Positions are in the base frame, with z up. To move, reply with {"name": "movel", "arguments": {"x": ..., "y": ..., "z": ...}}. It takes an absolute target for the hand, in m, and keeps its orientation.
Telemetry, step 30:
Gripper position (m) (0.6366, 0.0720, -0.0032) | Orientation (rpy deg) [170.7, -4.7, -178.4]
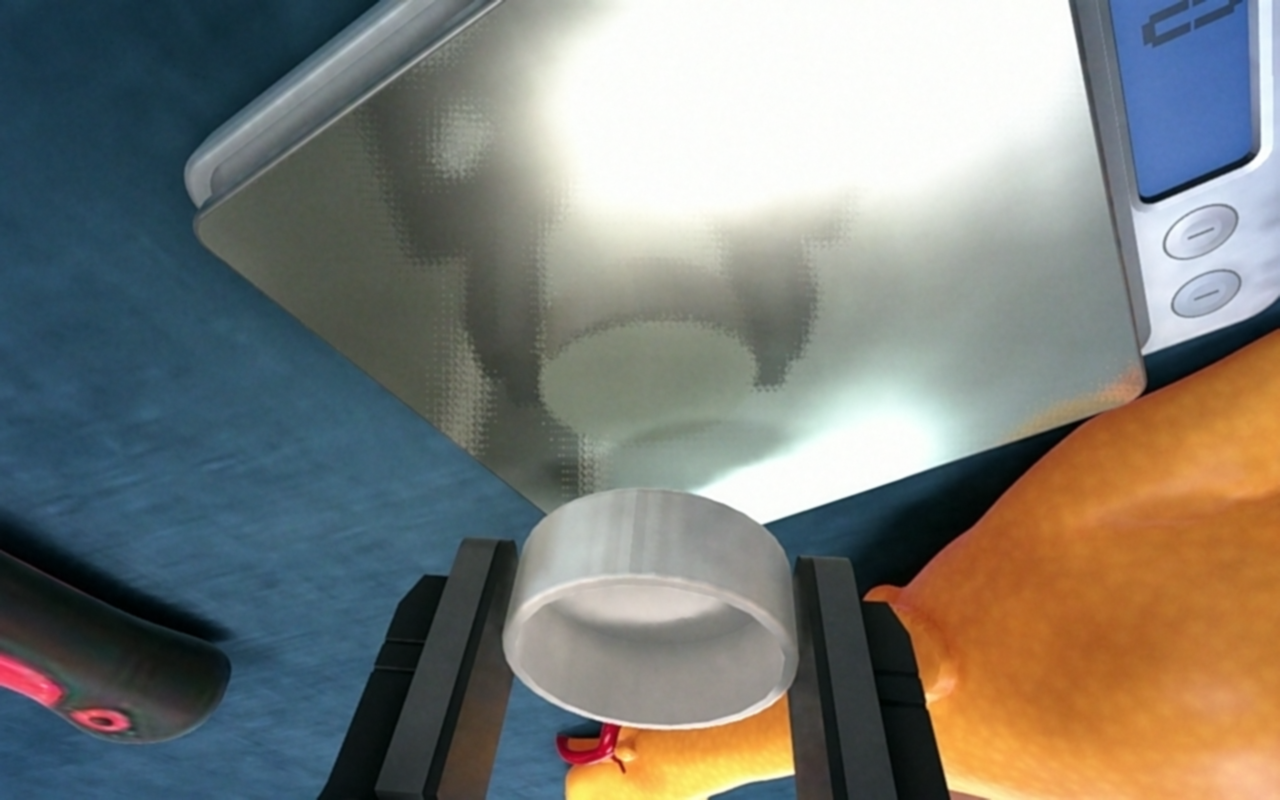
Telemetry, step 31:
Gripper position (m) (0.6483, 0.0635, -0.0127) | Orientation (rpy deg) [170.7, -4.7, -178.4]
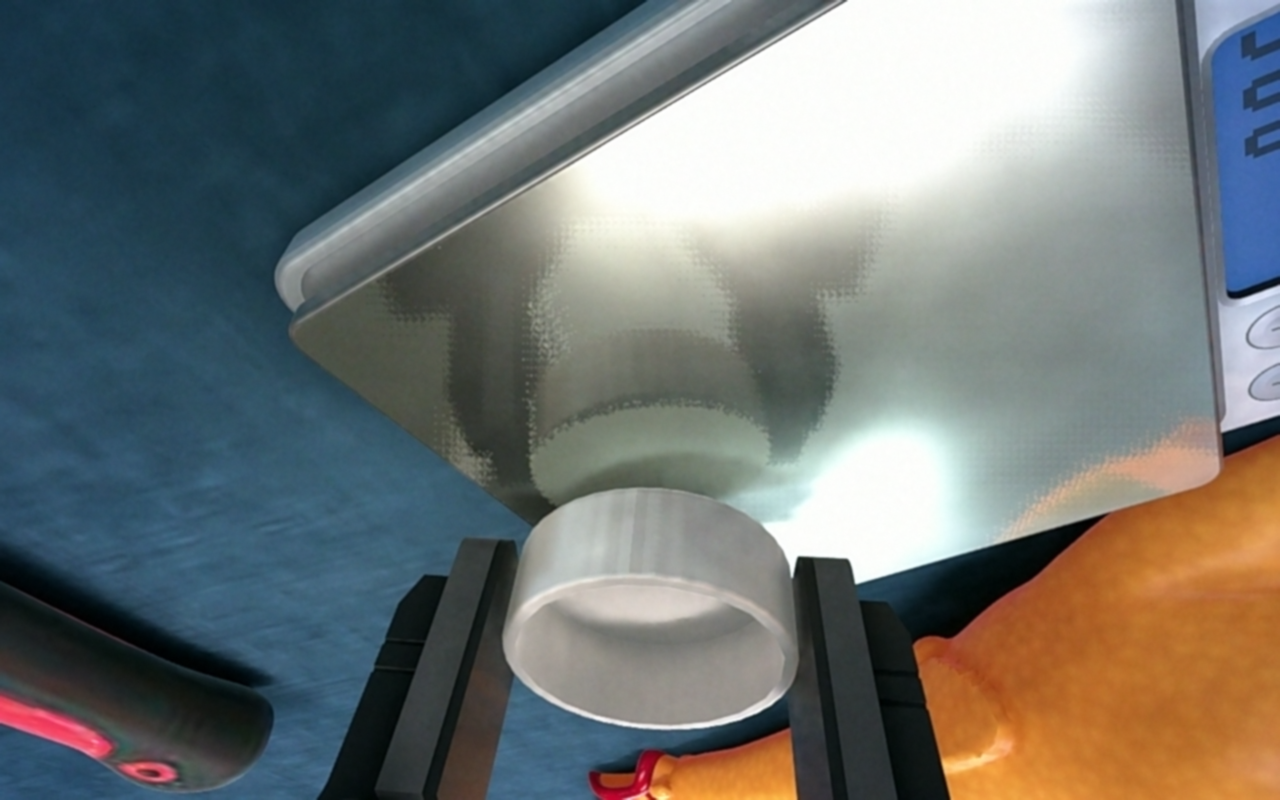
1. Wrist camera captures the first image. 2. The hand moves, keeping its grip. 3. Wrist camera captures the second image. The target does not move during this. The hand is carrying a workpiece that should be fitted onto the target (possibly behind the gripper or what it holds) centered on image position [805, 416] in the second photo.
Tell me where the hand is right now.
(0.6483, 0.0635, -0.0127)
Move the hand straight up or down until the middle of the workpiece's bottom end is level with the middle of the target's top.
{"name": "movel", "arguments": {"x": 0.6483, "y": 0.0635, "z": -0.0221}}
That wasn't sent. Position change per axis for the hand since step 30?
(0.0117, -0.0085, -0.0095)
